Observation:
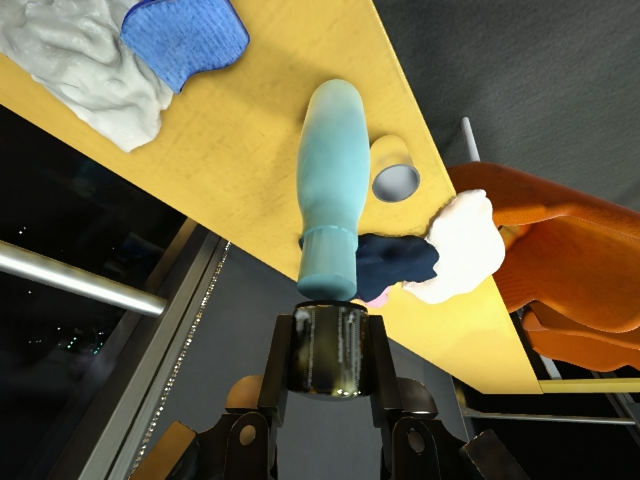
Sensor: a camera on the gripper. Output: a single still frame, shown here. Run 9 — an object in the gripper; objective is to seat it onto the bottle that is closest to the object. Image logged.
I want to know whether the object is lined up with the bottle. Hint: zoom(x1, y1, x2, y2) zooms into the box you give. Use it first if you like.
zoom(240, 180, 460, 400)
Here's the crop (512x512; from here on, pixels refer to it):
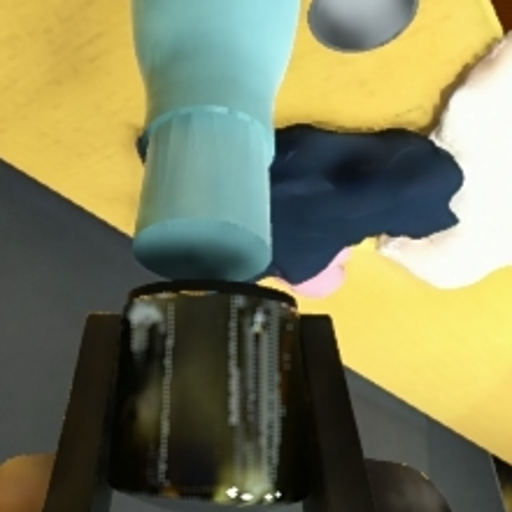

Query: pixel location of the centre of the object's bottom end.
(211, 301)

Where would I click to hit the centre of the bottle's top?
(200, 256)

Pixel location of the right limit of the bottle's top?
(271, 259)

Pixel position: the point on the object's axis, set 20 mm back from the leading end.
(207, 406)

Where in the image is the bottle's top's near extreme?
(201, 219)

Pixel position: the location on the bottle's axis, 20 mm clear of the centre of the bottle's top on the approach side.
(196, 345)

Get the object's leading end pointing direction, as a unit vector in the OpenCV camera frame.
[0.06, -0.85, 0.52]

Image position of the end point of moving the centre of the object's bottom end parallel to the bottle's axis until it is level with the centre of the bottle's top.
(212, 256)

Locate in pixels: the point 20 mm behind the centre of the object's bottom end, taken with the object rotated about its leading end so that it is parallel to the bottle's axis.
(207, 403)

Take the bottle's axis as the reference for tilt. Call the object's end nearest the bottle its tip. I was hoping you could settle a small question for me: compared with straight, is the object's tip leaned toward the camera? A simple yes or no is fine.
Yes

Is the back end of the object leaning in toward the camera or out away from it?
away
